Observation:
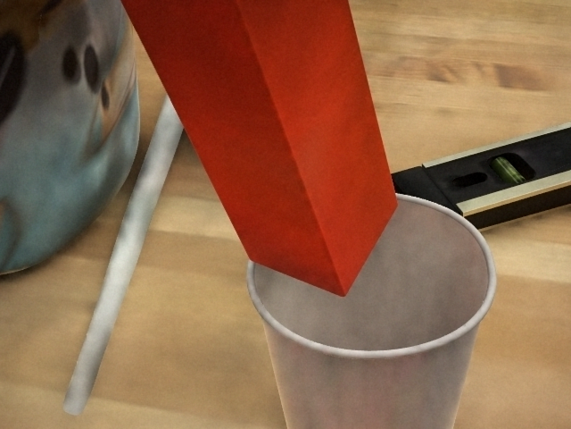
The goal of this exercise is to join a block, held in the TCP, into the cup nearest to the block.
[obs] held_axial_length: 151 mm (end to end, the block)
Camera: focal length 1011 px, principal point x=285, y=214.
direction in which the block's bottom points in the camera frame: [0.23, 0.55, 0.81]
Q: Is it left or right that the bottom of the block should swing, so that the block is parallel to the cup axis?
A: left
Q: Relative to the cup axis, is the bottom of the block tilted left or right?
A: right
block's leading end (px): x=324, y=233
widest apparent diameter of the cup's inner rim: 236 px
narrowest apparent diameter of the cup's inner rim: 155 px
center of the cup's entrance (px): x=371, y=265
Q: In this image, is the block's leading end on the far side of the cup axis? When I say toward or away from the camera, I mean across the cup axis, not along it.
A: yes
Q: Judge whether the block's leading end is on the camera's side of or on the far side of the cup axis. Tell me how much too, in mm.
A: far side, 6.4 mm
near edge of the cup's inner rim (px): x=374, y=352
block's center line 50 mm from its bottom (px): x=289, y=137
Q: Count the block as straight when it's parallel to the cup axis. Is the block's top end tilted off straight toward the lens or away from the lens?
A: Toward the lens, 18 degrees.
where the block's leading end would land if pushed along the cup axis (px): x=324, y=252
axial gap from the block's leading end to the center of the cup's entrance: 8.3 mm
